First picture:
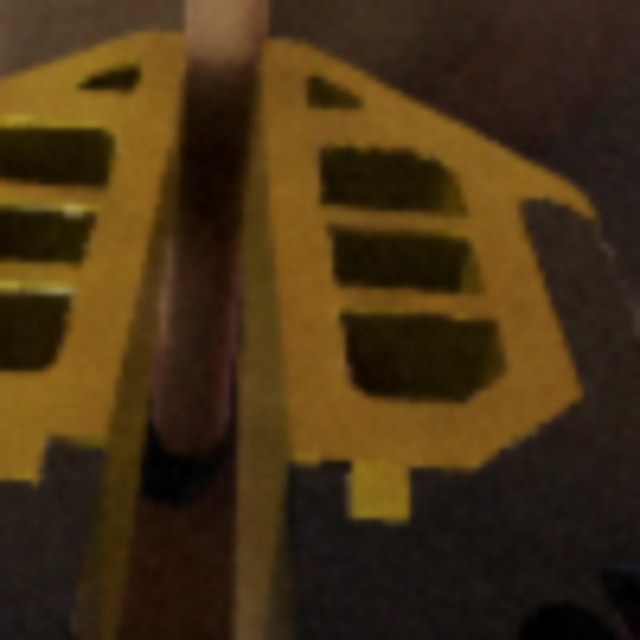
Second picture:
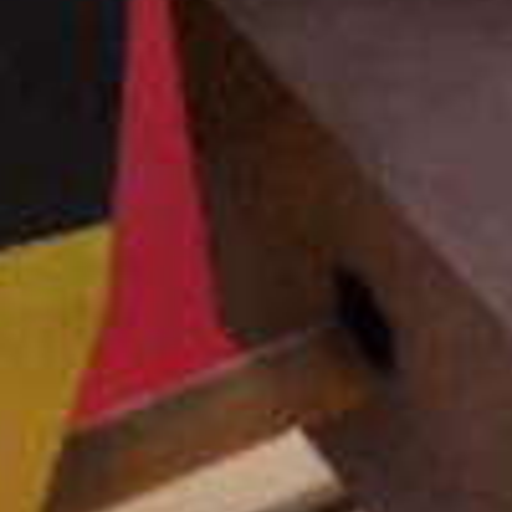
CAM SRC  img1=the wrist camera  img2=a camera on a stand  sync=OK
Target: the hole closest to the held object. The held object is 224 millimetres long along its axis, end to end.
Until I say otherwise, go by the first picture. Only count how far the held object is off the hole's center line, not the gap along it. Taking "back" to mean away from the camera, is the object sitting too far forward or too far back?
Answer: too far back
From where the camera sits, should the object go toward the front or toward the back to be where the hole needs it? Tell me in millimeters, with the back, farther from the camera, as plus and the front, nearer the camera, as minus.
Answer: -3 mm
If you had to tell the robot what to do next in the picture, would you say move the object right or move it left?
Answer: I'd say move it left.
